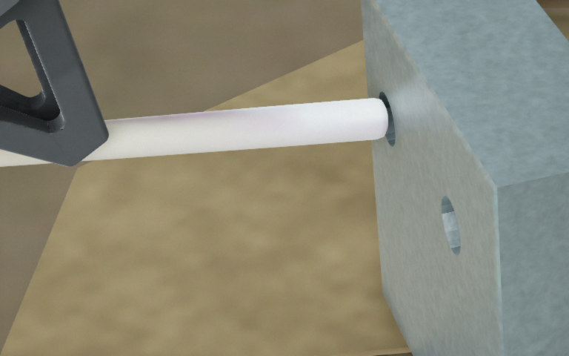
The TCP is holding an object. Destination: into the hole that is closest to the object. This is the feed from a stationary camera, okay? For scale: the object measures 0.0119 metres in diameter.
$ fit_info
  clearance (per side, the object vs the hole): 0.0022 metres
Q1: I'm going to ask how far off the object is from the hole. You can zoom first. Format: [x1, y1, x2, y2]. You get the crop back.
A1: [220, 10, 440, 230]
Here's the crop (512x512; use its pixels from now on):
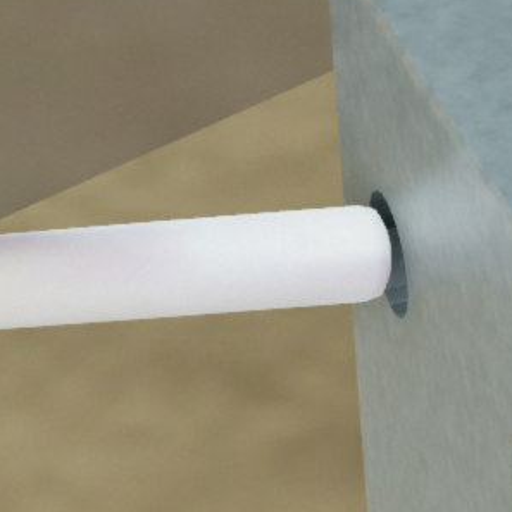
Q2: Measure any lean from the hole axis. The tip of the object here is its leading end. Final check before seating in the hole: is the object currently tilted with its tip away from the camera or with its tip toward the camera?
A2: It is tilted with its tip 6.4° away from the camera.
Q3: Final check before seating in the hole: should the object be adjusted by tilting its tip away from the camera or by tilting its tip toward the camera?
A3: It should be adjusted by tilting its tip 6.4° toward the camera.
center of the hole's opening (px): (388, 254)
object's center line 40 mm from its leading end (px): (69, 276)
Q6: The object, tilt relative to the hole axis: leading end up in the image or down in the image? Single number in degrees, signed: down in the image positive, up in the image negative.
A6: +6.7
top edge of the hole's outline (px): (375, 189)
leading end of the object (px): (380, 252)
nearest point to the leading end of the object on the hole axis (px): (377, 256)
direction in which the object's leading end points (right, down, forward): [0.96, -0.08, 0.27]
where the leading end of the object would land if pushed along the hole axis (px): (390, 249)
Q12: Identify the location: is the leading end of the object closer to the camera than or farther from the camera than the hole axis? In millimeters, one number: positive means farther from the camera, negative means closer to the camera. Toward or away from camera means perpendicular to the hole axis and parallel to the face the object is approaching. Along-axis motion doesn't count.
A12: -2
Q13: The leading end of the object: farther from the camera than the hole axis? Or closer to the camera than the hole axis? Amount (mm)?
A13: closer, 2 mm
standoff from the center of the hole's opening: 1 mm
